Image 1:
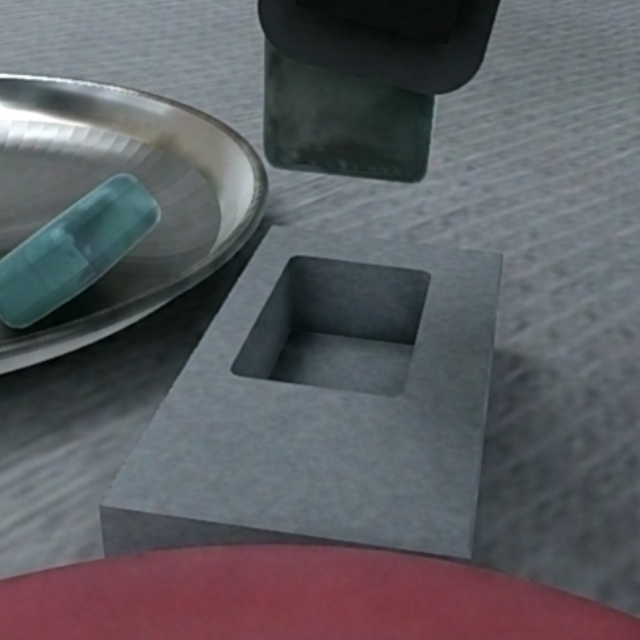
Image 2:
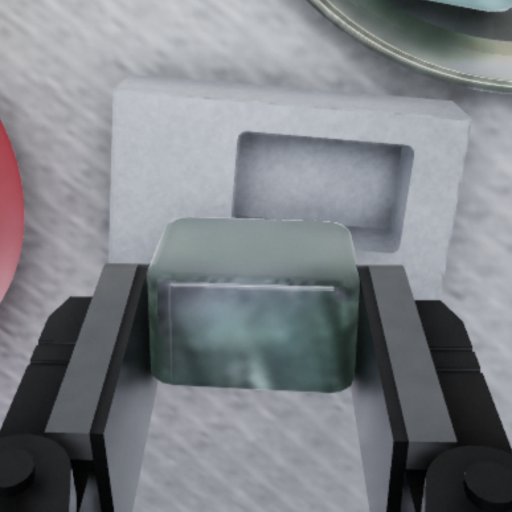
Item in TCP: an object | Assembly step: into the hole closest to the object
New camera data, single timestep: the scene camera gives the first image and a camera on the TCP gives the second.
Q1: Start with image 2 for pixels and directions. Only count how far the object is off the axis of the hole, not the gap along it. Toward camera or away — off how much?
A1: 1.9 mm away from the camera.
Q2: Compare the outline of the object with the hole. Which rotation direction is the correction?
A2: Clockwise
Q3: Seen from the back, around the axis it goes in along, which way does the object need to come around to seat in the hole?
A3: Clockwise
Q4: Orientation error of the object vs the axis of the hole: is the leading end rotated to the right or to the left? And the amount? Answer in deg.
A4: right, 0.3°
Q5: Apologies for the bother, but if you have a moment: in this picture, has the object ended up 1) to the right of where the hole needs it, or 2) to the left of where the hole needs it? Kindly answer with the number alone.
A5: 2
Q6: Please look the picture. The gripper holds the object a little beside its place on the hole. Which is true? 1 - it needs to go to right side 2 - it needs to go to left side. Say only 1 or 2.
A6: 1
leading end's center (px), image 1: (358, 138)
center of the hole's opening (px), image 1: (340, 317)
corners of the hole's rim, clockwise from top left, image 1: (291, 254), (432, 271), (401, 398), (226, 374)
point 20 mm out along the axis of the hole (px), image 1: (345, 197)
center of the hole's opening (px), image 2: (319, 193)
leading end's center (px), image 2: (256, 265)
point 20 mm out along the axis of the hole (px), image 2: (324, 225)
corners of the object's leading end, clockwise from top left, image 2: (173, 213), (343, 218), (337, 316), (175, 309)
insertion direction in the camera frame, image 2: [0.10, -0.31, 0.95]
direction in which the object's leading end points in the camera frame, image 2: [0.10, -0.32, 0.94]
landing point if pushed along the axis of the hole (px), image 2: (261, 203)
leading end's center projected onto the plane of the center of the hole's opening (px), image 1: (348, 364)
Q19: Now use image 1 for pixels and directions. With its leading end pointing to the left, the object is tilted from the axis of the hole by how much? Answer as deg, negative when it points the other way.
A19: 1.0
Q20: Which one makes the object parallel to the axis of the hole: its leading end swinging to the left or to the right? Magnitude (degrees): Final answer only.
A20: right, 1.0°
